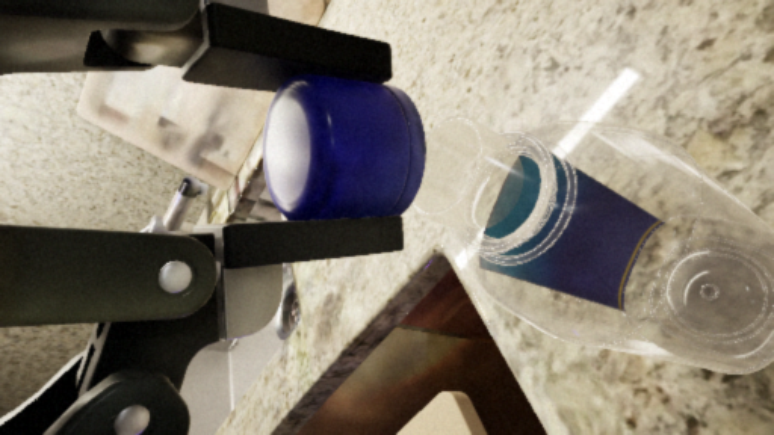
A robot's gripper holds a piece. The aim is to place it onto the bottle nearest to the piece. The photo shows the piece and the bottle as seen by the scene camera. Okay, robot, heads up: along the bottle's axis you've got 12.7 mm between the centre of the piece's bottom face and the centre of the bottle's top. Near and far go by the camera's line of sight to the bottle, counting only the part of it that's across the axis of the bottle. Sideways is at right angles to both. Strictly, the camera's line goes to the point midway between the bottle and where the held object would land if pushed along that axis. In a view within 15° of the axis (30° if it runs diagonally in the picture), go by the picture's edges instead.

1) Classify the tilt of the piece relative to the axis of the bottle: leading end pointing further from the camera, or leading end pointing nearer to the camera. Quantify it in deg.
further, 8 deg

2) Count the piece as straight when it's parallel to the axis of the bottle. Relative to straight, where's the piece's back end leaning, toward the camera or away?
It's leaning toward the camera.

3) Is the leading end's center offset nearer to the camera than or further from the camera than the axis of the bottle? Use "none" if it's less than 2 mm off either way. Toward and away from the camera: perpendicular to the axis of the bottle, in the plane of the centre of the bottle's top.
further

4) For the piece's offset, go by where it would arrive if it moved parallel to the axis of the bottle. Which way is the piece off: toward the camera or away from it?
Away from the camera, 6.2 mm.

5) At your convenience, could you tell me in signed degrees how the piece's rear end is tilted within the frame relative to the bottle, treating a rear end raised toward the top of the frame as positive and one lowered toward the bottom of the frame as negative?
-17°

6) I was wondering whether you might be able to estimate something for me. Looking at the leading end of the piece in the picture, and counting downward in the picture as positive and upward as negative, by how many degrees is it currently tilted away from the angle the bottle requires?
-17°
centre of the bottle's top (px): (442, 166)
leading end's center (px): (381, 154)
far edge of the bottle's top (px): (414, 154)
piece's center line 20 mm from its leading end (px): (301, 151)
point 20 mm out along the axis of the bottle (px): (373, 134)
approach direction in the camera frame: [0.78, 0.27, 0.56]
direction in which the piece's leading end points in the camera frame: [0.79, -0.06, 0.61]
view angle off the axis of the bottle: 52 deg
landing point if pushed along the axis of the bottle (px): (422, 172)
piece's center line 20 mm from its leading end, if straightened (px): (303, 120)
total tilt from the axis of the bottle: 19 deg
